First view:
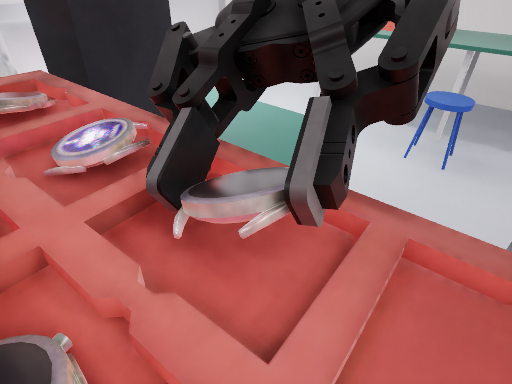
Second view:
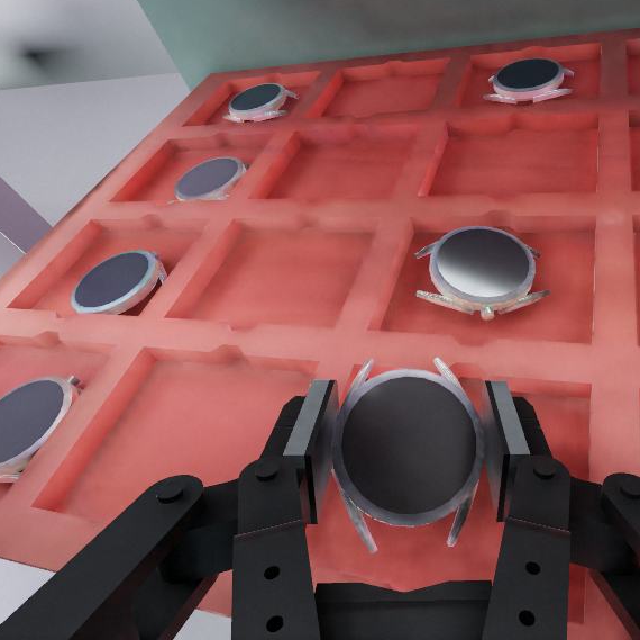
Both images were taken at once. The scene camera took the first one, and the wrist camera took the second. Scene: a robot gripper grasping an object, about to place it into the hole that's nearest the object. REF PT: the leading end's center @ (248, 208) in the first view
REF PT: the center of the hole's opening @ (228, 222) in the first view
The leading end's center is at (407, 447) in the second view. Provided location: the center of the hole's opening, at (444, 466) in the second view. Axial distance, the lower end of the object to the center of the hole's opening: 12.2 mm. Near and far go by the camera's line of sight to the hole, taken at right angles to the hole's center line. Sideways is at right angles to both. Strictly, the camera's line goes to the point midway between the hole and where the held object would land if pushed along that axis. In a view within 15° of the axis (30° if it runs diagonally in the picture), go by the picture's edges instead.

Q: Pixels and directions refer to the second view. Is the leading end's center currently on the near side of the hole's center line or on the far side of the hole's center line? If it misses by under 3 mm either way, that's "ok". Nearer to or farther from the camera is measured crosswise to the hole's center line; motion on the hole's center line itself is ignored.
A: Far side
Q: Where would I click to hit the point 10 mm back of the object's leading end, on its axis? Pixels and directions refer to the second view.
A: (410, 441)
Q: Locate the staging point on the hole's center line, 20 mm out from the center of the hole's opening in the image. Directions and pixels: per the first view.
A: (227, 181)
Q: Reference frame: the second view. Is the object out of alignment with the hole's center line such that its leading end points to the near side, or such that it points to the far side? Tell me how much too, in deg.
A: Far side, 21.7°
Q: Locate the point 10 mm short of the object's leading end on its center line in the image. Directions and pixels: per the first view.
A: (243, 182)
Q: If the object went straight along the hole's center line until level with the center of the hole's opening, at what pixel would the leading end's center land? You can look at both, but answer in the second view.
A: (416, 463)
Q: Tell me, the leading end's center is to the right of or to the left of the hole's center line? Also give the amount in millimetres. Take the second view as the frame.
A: Left, 8 mm
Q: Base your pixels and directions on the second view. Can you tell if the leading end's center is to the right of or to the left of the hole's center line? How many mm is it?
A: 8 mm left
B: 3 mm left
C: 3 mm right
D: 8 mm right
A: A
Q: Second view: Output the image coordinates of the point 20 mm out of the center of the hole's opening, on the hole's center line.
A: (432, 440)
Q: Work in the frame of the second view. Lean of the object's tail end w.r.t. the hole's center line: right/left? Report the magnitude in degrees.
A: Right, 10.4°
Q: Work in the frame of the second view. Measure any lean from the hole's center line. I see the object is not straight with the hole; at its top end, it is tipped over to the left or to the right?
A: It is tipped to the right.
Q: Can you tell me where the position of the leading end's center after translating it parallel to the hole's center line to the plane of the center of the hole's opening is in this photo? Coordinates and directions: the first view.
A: (248, 232)
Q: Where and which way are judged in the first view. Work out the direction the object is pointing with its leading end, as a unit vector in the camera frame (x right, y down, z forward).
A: [0.17, 0.95, 0.24]
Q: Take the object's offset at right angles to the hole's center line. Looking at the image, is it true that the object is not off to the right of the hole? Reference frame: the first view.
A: No
